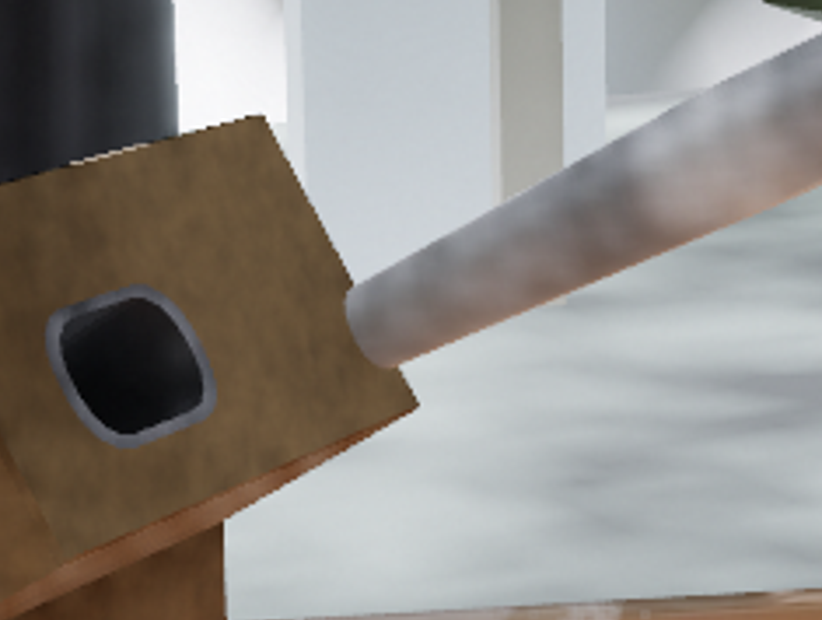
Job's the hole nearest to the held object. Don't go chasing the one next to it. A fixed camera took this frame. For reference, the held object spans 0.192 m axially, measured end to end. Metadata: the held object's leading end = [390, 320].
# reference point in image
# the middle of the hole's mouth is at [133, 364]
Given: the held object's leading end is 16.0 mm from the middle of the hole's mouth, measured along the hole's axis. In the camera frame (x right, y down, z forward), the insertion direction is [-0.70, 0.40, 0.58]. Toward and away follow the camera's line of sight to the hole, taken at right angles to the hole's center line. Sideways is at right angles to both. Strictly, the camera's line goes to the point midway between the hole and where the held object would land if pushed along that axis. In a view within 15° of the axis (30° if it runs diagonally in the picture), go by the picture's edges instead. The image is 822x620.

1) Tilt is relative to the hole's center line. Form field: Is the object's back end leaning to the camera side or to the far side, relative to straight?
The back end leans 5° to the camera side.

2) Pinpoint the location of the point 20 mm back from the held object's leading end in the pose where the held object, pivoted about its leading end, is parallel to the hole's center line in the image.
[626, 178]

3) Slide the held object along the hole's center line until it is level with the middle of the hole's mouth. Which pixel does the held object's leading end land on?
[217, 423]

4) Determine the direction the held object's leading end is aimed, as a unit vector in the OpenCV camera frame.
[-0.69, 0.31, 0.65]

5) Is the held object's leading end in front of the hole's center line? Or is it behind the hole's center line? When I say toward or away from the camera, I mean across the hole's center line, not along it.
behind

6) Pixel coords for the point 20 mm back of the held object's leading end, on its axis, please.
[625, 205]
